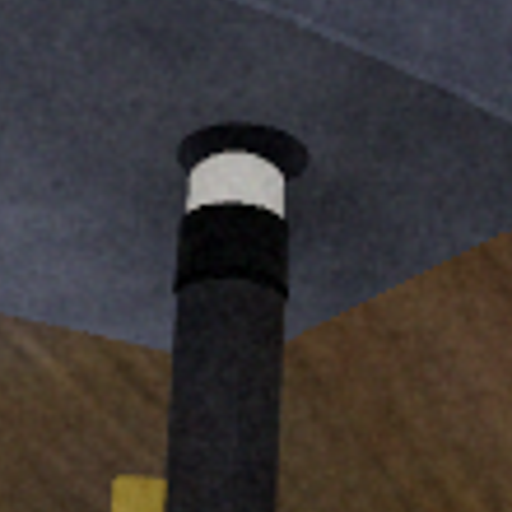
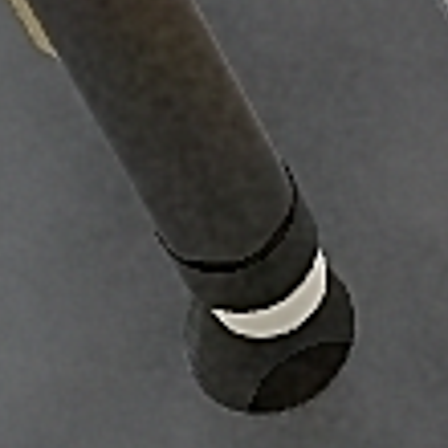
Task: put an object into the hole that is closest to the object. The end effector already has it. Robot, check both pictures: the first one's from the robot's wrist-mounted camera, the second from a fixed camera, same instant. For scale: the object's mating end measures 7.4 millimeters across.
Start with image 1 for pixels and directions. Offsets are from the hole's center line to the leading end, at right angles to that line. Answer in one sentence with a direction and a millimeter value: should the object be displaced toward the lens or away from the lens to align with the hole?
It should be displaced 1.6 mm away from the lens.
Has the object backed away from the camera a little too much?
No
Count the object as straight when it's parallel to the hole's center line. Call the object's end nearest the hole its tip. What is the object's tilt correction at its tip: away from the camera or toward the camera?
The tip needs 3° toward the camera.
